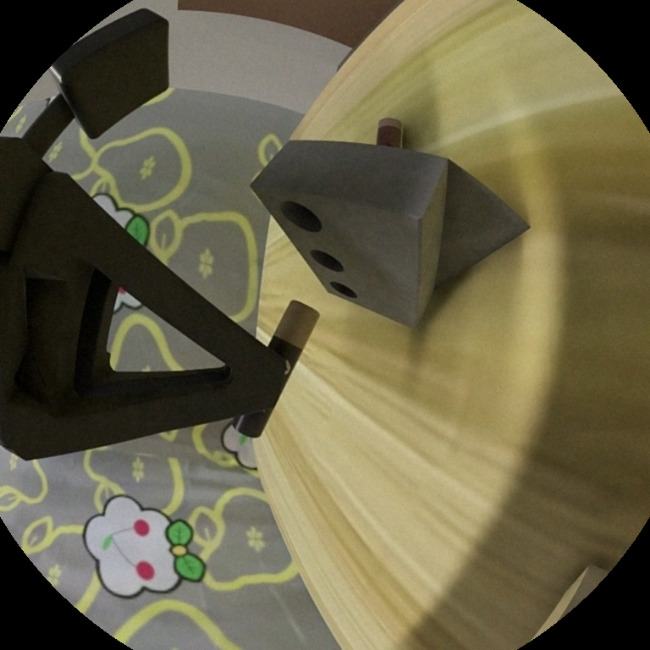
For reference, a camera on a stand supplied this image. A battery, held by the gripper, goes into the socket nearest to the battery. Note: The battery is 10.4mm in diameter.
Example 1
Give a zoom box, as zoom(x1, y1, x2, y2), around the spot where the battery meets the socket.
zoom(230, 230, 390, 390)
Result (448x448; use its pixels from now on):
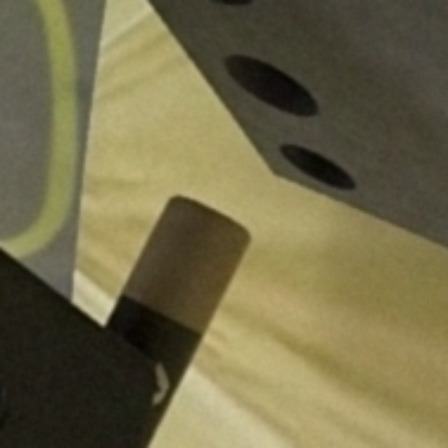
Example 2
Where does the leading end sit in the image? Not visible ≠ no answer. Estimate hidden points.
[212, 215]
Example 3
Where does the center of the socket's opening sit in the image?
[270, 86]
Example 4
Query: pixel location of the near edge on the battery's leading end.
[216, 209]
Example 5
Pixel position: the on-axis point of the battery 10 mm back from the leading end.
[171, 296]
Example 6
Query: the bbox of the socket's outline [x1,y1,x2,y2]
[223, 54, 318, 117]
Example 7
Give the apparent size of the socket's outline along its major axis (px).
108
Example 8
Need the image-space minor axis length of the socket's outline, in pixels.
36
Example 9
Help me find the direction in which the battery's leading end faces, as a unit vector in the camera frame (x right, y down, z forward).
[0.44, -0.89, 0.12]
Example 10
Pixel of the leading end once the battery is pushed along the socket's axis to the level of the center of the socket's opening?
[278, 100]
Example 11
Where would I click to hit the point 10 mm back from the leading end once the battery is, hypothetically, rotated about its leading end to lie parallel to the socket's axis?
[168, 294]
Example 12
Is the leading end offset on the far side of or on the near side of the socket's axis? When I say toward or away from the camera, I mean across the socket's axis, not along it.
far side
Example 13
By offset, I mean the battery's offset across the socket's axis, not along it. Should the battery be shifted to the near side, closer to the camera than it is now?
Yes
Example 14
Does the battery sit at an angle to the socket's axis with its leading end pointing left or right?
left
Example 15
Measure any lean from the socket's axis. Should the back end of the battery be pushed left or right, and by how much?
Left, 2°
